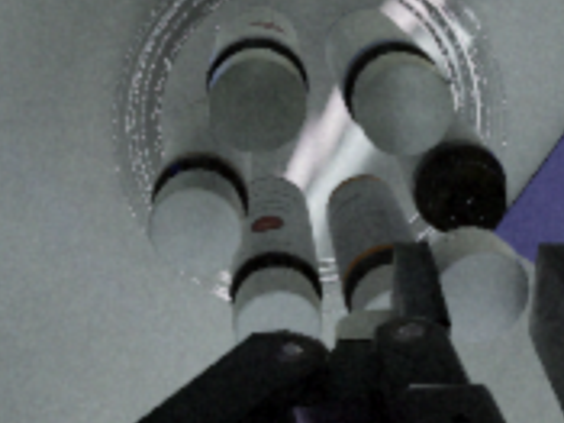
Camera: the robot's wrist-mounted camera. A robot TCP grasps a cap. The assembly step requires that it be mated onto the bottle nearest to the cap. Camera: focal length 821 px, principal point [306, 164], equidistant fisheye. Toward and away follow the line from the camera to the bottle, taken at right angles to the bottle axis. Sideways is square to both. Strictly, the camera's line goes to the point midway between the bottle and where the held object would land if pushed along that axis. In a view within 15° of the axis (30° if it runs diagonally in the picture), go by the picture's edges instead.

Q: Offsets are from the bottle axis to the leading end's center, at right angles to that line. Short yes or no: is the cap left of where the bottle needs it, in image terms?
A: Yes

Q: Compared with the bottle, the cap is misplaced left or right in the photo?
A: Left

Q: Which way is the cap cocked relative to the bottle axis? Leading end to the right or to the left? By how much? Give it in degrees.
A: Left, 1°

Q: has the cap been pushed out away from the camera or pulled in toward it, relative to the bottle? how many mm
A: pushed out away from the camera, 3.0 mm

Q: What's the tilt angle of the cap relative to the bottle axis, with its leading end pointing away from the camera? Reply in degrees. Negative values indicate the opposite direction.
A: 1
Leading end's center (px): [465, 270]
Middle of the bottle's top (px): [470, 204]
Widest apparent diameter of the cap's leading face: 95 px
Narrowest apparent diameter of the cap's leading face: 82 px
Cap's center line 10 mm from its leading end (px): [476, 290]
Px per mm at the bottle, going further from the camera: 3.8
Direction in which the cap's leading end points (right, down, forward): [-0.06, -0.30, 0.95]
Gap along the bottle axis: 20.7 mm
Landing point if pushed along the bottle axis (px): [445, 232]
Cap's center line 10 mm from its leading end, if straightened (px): [476, 291]
